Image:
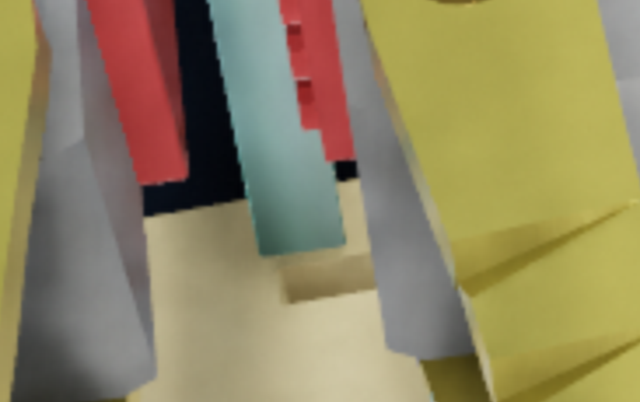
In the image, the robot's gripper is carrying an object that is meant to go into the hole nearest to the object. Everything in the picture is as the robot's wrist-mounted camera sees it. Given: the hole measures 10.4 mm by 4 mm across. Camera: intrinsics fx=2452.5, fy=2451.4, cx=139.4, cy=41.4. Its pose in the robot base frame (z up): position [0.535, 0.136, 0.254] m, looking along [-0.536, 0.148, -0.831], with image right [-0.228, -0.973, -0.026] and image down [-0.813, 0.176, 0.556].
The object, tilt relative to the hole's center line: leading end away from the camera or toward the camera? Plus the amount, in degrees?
toward, 11 deg
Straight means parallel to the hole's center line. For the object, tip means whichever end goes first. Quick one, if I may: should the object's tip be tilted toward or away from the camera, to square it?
Away
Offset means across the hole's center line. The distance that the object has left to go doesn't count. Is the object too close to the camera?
No.
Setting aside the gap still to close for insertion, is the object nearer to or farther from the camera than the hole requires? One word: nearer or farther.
farther
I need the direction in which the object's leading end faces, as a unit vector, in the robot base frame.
[-0.99, 0.06, -0.11]
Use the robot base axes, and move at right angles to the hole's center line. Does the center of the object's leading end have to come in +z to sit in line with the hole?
yes
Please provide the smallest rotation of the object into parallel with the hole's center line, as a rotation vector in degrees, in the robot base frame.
[-1, -12, 3]
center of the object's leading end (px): x=302, y=246
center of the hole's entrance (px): x=335, y=277
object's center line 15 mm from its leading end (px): x=280, y=125
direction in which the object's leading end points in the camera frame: [0.17, 0.76, 0.63]
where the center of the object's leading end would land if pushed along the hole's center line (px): x=305, y=254
